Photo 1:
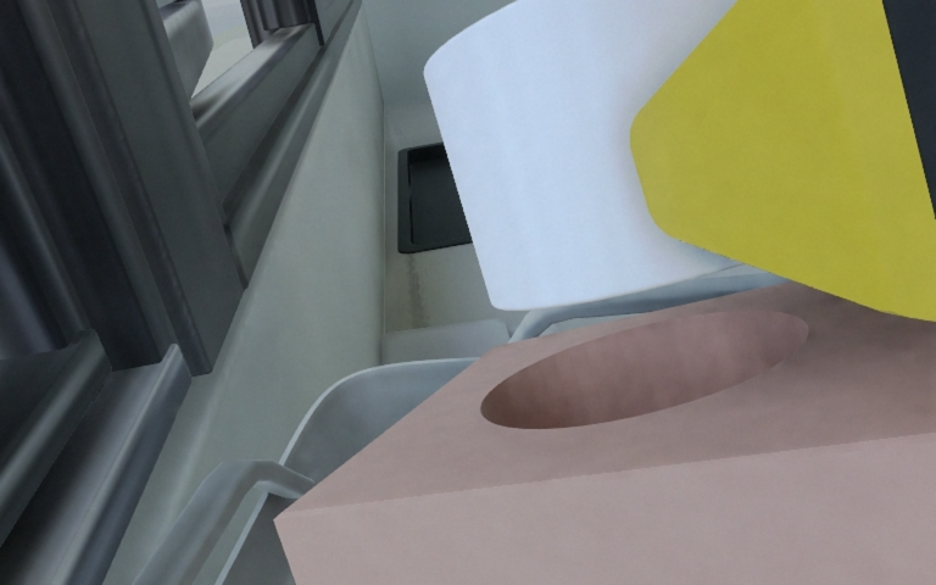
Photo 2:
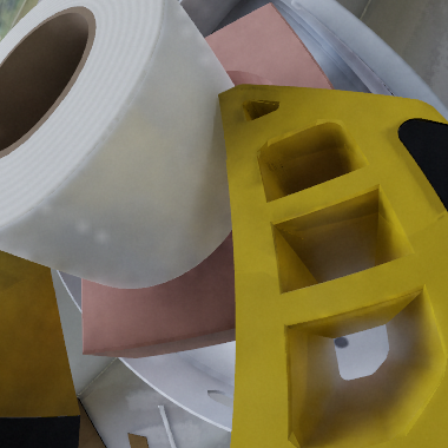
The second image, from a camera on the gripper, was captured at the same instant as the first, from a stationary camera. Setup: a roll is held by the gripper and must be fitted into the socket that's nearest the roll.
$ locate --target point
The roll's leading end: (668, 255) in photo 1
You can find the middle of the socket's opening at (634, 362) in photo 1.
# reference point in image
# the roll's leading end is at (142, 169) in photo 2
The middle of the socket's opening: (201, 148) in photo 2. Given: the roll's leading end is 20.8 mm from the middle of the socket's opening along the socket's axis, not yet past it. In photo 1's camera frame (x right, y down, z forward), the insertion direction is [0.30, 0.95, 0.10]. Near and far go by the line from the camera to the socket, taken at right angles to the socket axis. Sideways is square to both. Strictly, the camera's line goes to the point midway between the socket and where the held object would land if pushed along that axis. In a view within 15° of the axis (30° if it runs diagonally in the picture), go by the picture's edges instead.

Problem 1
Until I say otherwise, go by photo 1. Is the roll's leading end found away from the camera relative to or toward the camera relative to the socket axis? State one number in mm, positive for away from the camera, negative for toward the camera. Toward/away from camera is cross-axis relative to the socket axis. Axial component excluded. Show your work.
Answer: Photo 1: leading end at (668, 255), socket at (634, 362)
Photo 2: leading end at (142, 169), socket at (201, 148)
Let g be the gap along the axis, d the offset away from photo 1's camera, and s the offset to the right in photo 1
s ≈ 11.2 mm
In photo 1 it looks 16.5 mm out along the axis: 0.97 g + 0.25 d - 0.01 s = 16.5
In photo 2 it looks -15.4 mm across the axis (right is positive): 0.99 d - 0.14 s = -15.4
Solving: g = 20.7 mm, d = -14.0 mm
Answer: -14.0
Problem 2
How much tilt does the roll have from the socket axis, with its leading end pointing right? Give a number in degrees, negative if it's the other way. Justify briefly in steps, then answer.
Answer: Leading end at (668, 255)
30 mm back along its center line: (622, 86)
If it were straight, that would be at (620, 87)
The difference has a component of 2.8 px right
At about 6.1 px/mm, that's 2.8 / 6.1 = 0.5 mm
Its tail end leans asin(0.5 / 30) = 1° that way, so its leading end points left
Answer: -1
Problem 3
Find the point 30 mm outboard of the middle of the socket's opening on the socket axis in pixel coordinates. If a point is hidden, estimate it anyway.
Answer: (592, 218)
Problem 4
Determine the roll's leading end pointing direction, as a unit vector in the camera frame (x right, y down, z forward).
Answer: [0.28, 0.95, 0.10]
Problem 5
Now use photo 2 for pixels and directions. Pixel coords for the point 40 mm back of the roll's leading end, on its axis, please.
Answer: (30, 83)
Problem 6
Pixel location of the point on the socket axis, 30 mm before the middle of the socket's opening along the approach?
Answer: (152, 94)
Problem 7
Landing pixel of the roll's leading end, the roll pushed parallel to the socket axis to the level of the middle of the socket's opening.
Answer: (179, 198)
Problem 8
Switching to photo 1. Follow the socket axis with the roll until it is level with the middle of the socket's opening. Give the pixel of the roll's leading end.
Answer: (699, 366)
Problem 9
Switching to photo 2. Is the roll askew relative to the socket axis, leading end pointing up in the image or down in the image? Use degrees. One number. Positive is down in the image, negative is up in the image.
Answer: 0
